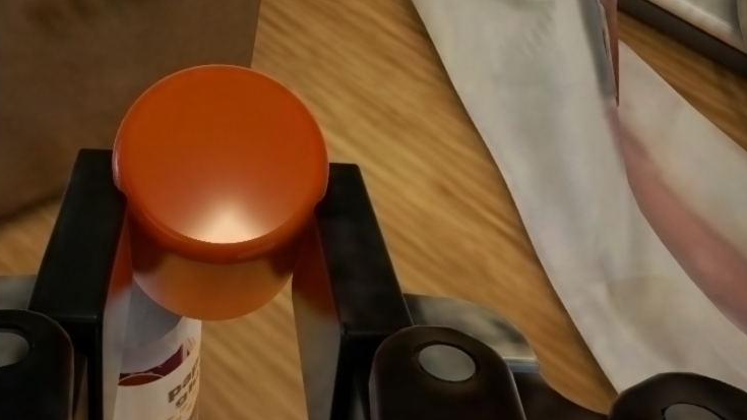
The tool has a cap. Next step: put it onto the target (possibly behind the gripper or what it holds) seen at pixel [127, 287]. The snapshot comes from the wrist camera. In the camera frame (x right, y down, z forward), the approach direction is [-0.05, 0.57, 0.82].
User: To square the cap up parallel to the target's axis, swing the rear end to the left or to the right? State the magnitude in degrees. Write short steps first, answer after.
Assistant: Bottom at (211, 232)
20 mm back along its center line: (219, 180)
If it were straight, that would be at (216, 156)
The difference has a component of 1.5 px to the right
At about 7.81 px/mm, that's 1.5 / 7.81 = 0.2 mm
Its rear end leans asin(0.2 / 20) = 1° that way, so its bottom points to the left
Answer: 1° left
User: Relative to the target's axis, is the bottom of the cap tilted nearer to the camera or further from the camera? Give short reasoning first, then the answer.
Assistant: Bottom at (211, 232)
20 mm back along its center line: (219, 180)
If it were straight, that would be at (216, 156)
The difference has a component of 23.4 px nearer to the camera
At about 6.54 px/mm, that's 23.4 / 6.54 = 3.6 mm
Its rear end leans asin(3.6 / 20) = 10° that way, so its bottom points further from the camera
Answer: Further
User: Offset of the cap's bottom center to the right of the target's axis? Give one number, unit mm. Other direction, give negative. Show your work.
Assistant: Bottom at (211, 232), target at (127, 287)
Gap along the axis ≈ 20.1 mm
Pushed straight on, it lands at (207, 292)
Its miss has a component of 80.3 px to the right
Scale that way ≈ 6.03 px/mm
Offset = 80.3 / 6.03 = 13.3 mm
Answer: 13.3
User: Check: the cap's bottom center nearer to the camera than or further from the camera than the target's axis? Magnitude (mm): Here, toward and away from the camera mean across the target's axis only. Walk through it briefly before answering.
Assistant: Bottom at (211, 232), target at (127, 287)
Gap along the axis ≈ 20.1 mm
Pushed straight on, it lands at (207, 292)
Its miss has a component of 7.6 px nearer to the camera
Scale that way ≈ 5.5 px/mm
Offset = 7.6 / 5.5 = 1.4 mm
Answer: 1.4 mm nearer
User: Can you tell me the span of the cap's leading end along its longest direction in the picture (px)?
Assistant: 180
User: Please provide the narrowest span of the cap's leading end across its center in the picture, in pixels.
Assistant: 170
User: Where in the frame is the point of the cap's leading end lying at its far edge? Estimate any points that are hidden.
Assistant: (208, 150)
